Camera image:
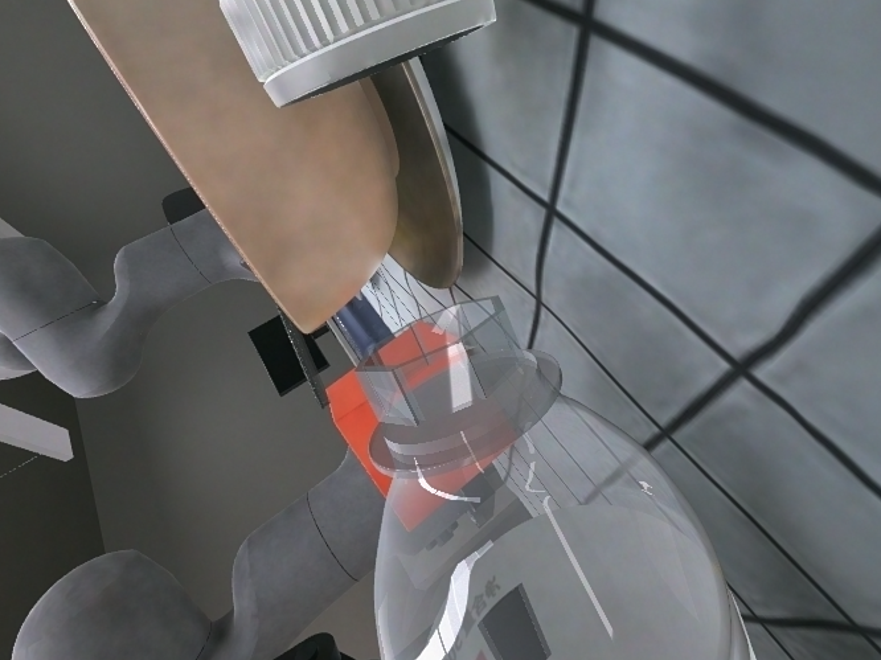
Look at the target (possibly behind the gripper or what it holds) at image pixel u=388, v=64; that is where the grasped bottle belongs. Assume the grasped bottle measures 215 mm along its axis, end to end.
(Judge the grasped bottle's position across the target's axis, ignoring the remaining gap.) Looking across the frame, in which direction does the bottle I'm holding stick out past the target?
To the left.
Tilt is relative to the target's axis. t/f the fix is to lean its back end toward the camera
false
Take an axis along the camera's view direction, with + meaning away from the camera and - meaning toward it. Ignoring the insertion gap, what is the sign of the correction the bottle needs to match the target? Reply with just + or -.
+
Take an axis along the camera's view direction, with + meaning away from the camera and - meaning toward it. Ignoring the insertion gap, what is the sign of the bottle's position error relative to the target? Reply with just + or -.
-
